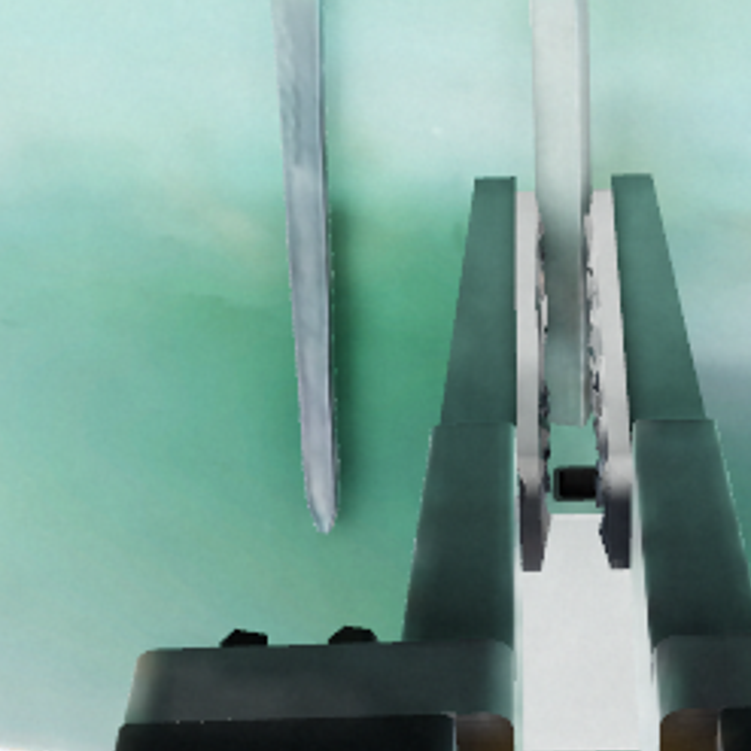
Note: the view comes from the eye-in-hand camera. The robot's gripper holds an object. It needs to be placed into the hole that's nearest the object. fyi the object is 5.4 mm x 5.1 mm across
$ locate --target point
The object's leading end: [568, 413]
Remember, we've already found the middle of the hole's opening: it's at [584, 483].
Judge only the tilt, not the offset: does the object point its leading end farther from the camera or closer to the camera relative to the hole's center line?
Farther
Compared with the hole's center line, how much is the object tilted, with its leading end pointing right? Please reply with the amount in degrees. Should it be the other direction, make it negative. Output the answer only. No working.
-0.2
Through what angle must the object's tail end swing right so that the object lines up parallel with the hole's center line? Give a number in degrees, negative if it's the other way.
-0.2
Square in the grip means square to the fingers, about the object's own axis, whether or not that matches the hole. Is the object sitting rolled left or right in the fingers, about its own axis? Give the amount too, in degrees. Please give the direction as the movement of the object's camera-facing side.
Unclear from this view: somewhere between 30.0° left and 2.0° left. A closer look or another angle would help.
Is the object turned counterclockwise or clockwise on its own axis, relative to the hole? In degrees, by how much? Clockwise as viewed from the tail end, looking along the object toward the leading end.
Hard to tell from this view: somewhere between 31.0° clockwise and 3.0° clockwise. A closer look or another angle would help.
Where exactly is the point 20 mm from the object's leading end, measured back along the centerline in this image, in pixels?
[565, 252]
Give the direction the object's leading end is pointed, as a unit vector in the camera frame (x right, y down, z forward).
[0.02, 0.95, 0.30]
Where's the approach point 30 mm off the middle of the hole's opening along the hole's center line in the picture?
[578, 238]
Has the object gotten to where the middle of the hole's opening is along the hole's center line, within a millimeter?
No
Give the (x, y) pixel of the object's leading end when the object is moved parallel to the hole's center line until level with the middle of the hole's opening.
[570, 485]
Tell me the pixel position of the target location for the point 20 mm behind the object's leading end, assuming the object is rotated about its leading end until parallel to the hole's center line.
[564, 248]
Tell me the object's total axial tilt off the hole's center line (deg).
2.8
